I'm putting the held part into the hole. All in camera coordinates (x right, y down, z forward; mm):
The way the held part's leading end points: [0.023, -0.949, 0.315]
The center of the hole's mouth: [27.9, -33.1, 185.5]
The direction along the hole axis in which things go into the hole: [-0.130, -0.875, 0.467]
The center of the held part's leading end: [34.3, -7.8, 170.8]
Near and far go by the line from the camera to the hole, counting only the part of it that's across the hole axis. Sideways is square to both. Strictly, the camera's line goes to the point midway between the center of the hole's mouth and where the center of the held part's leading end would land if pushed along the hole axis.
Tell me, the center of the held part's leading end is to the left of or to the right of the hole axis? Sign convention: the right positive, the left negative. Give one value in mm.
2.7
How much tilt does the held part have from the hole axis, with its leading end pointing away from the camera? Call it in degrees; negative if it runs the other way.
-7
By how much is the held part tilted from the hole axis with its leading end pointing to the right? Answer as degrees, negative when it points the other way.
11
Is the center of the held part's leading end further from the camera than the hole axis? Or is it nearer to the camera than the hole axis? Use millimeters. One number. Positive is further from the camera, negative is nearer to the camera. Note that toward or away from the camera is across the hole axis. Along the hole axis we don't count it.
-0.3
